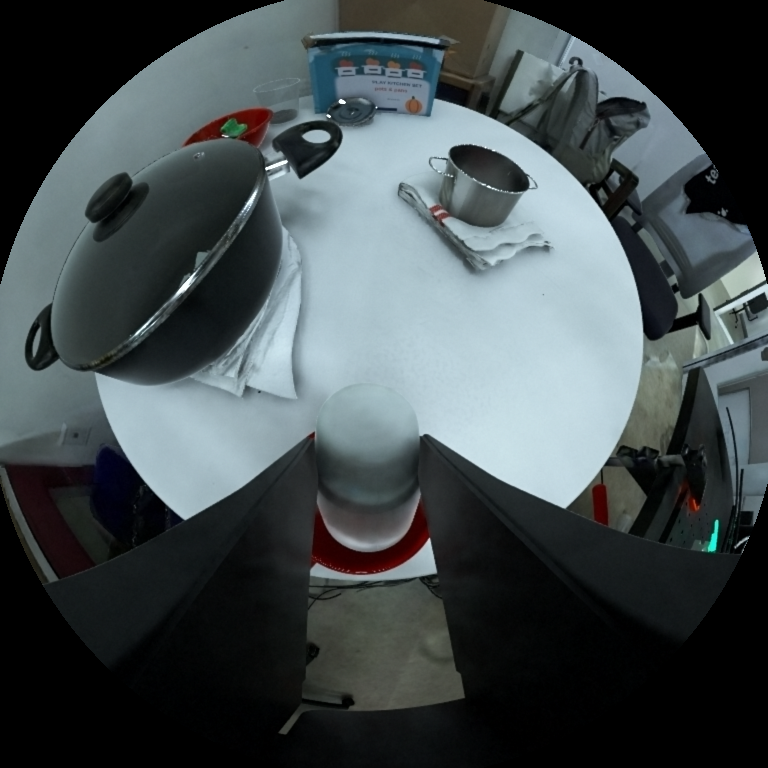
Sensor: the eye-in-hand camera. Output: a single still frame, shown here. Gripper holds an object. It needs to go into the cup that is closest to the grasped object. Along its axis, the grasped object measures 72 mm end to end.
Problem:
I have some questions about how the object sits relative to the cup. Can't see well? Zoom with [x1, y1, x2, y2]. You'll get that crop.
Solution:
[140, 310, 550, 720]
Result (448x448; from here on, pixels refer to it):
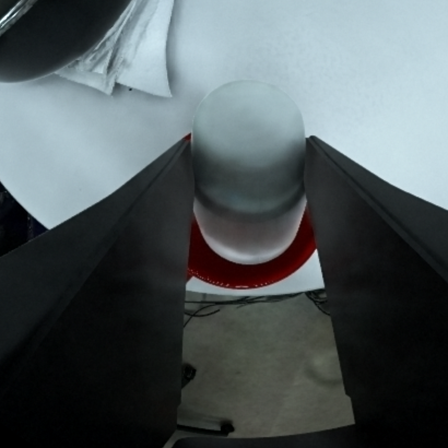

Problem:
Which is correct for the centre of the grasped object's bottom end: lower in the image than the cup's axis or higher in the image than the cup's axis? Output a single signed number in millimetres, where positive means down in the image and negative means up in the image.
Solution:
-1.3

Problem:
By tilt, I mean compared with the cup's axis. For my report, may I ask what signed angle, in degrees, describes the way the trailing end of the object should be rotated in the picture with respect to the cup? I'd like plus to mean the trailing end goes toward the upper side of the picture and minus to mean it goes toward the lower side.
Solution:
-28°

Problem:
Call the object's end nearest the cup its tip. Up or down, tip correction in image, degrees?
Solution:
Up 28°
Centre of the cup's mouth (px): (239, 210)
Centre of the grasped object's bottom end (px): (248, 215)
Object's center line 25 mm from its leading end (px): (249, 199)
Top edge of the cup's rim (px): (240, 128)
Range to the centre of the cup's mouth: 15.3 cm
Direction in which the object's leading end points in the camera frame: [-0.06, 0.64, 0.77]
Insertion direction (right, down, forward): [-0.07, 0.21, 0.98]

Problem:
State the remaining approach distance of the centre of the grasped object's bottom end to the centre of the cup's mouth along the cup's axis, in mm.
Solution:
Unclear when looking along the axis: roughly 7 to 23 mm. A look from the side would help.
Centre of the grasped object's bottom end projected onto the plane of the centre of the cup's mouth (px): (248, 207)
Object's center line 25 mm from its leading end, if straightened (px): (250, 231)
